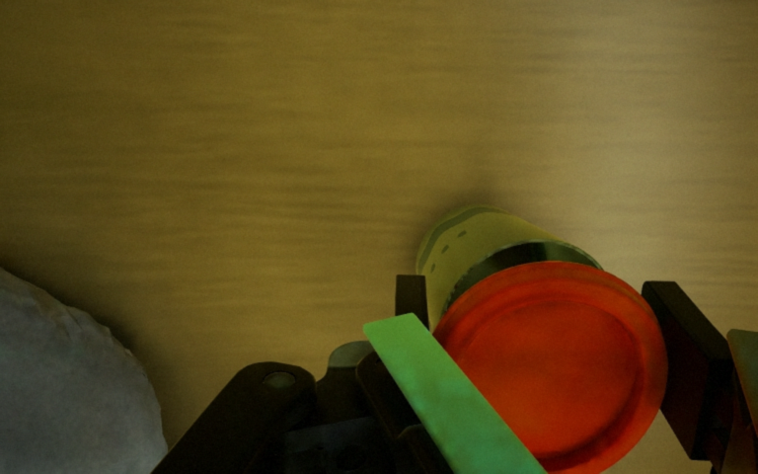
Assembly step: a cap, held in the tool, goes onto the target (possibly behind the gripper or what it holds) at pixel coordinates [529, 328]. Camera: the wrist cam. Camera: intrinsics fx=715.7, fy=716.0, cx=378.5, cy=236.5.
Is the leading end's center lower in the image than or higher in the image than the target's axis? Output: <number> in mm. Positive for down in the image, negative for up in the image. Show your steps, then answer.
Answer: Leading end at x=542, y=372, target at x=529, y=328
Gap along the axis ≈ 21.5 mm
Pushed straight on, it lands at x=516, y=333
Its miss has a component of 4.9 px down in the image
Scale that way ≈ 3.8 px/mm
Offset = 4.9 / 3.8 = 1.3 mm
Answer: 1.3
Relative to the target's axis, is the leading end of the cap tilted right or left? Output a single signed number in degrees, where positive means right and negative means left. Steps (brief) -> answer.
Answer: Leading end at x=542, y=372
10 mm back along its center line: x=552, y=397
If it were straight, that would be at x=556, y=394
The difference has a component of 3.7 px left
At about 4.82 px/mm, that's 3.7 / 4.82 = 0.8 mm
Its tail end leans asin(0.8 / 10) = 5° that way, so its leading end points right
Answer: 5
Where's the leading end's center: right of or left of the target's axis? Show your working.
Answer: Leading end at x=542, y=372, target at x=529, y=328
Gap along the axis ≈ 21.5 mm
Pushed straight on, it lands at x=516, y=333
Its miss has a component of 12.3 px left
Scale that way ≈ 4.01 px/mm
Offset = 12.3 / 4.01 = 3.1 mm
Answer: left
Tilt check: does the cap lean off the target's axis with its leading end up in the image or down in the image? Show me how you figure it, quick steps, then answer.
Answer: Leading end at x=542, y=372
10 mm back along its center line: x=552, y=397
If it were straight, that would be at x=556, y=394
The difference has a component of 2.9 px down in the image
At about 4.47 px/mm, that's 2.9 / 4.47 = 0.6 mm
Its tail end leans asin(0.6 / 10) = 3° that way, so its leading end points up in the image
Answer: up
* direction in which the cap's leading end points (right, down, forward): [0.00, -0.32, 0.95]
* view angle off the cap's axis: 32°
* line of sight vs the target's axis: 28°
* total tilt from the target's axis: 6°
